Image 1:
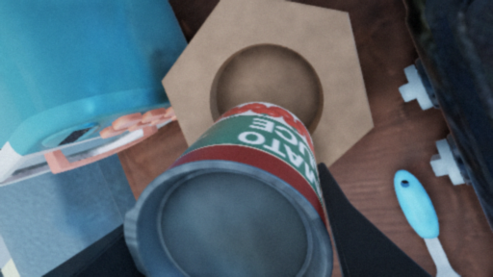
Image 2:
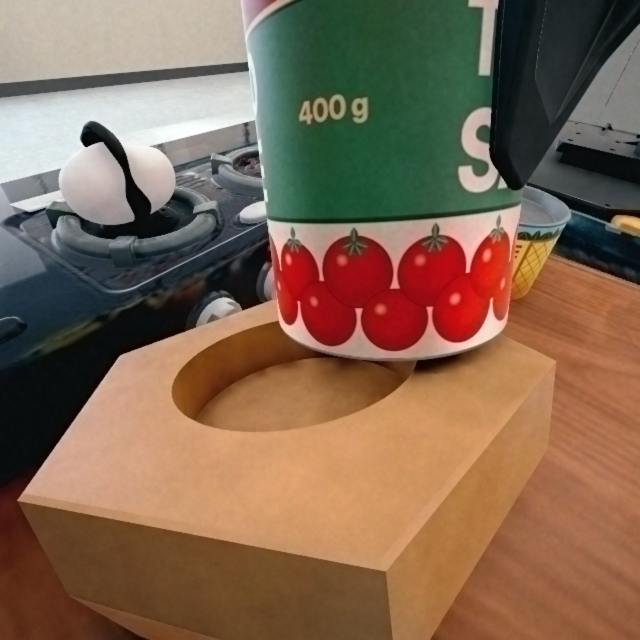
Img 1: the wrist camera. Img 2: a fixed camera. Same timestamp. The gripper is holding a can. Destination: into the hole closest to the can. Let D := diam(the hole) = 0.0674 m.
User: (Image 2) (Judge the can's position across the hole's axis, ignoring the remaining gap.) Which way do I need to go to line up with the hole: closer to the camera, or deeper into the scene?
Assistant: Closer to the camera.
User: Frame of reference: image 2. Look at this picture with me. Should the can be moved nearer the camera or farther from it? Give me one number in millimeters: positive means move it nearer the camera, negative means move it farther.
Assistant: +10.2 mm
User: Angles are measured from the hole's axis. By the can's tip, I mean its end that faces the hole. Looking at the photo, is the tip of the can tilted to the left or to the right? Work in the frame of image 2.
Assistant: To the left.
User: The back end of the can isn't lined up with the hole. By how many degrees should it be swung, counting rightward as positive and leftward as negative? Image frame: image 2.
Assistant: -3.5°
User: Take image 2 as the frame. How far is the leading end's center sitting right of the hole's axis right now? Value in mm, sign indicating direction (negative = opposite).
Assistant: 28.1
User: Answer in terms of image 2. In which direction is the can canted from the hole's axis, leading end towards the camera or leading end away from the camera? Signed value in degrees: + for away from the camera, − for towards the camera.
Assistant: 1.3
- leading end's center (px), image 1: (258, 154)
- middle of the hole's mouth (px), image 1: (264, 103)
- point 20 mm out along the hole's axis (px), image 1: (262, 110)
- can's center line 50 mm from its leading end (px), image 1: (243, 200)
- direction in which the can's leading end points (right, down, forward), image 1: [0.17, -0.34, 0.93]
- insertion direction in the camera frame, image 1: [0.12, -0.29, 0.95]
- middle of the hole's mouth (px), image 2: (295, 356)
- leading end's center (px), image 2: (386, 311)
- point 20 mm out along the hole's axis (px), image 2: (283, 288)
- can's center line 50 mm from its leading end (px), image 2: (386, 124)
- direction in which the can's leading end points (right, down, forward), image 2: [0.07, 0.93, 0.36]
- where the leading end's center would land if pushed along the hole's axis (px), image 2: (388, 331)
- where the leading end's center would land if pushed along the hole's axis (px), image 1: (259, 150)
